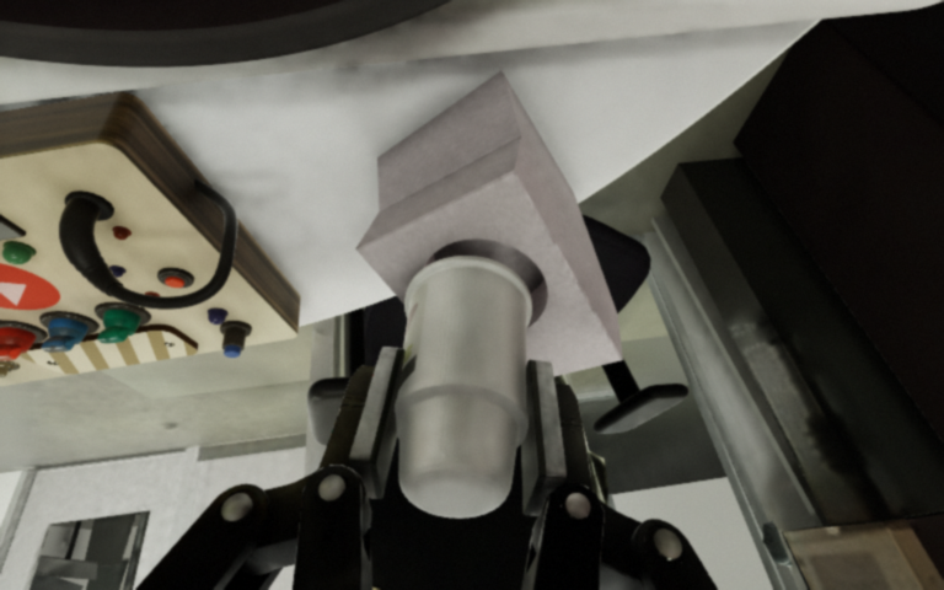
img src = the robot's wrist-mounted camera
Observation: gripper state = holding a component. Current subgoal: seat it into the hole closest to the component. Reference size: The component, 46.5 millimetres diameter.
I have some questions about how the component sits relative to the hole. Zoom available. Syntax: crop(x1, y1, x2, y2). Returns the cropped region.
crop(320, 130, 760, 570)
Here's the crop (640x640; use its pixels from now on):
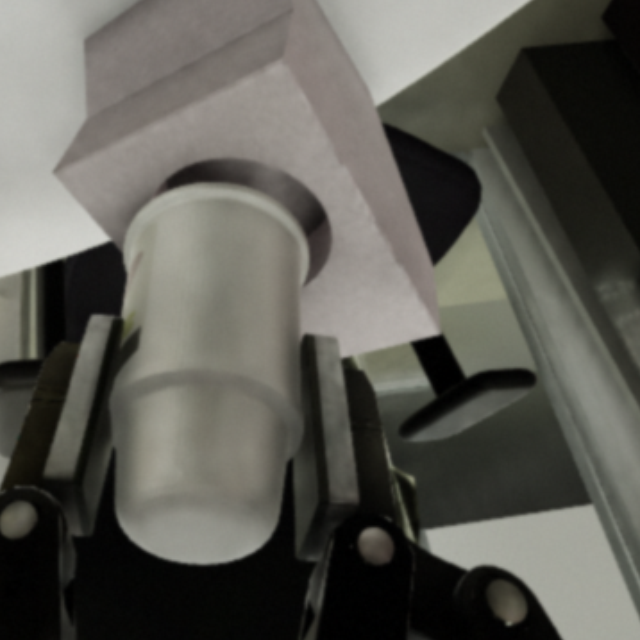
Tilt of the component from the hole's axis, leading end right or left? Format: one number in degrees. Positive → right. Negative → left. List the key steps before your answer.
Leading end at (216, 256)
50 mm back along its center line: (203, 427)
If it were straight, that would be at (172, 428)
The difference has a component of 30.0 px right
At about 5.14 px/mm, that's 30.0 / 5.14 = 5.8 mm
Its tail end leans asin(5.8 / 50) = 7° that way, so its leading end points left
Answer: -7
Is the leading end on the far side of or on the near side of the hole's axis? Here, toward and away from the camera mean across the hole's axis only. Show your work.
Leading end at (216, 256), hole at (237, 236)
Gap along the axis ≈ 6.2 mm
Pushed straight in, it lands at (220, 240)
Its miss has a component of 8.4 px to the far side
Scale that way ≈ 2.87 px/mm
Offset = 8.4 / 2.87 = 2.9 mm
Answer: Far side
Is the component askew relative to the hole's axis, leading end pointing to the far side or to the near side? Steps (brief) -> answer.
If it were straight, the component would be seen about 44° from end-on
It's seen about 42° from end-on
Its tail end leans 44 - 42 = 2° to the near side, so its leading end points to the far side
Answer: Far side
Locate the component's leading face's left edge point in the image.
(125, 241)
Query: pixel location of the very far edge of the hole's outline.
(222, 297)
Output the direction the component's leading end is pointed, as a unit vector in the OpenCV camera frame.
[0.04, -0.64, 0.77]
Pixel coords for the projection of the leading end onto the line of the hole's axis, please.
(234, 252)
